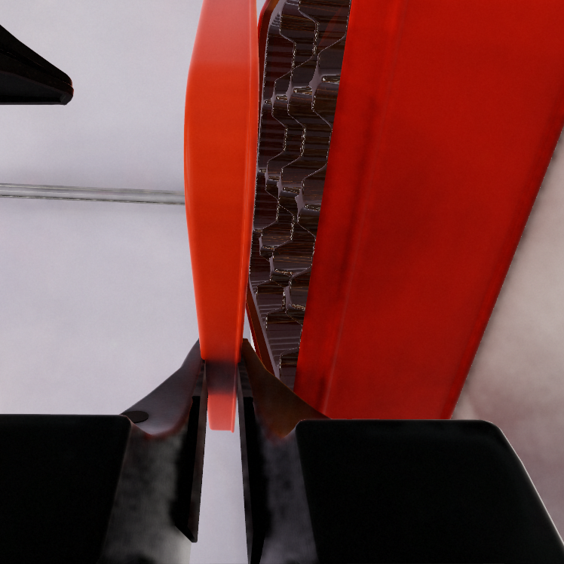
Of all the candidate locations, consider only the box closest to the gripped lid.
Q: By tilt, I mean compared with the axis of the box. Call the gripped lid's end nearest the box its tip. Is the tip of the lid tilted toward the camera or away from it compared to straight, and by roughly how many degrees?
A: Toward the camera, 5°
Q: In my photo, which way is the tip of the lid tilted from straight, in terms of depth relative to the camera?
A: Toward the camera
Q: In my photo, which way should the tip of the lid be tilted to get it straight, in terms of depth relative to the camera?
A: Away from the camera
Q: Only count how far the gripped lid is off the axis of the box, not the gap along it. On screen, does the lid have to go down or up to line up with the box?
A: Up
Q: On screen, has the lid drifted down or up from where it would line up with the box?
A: Down
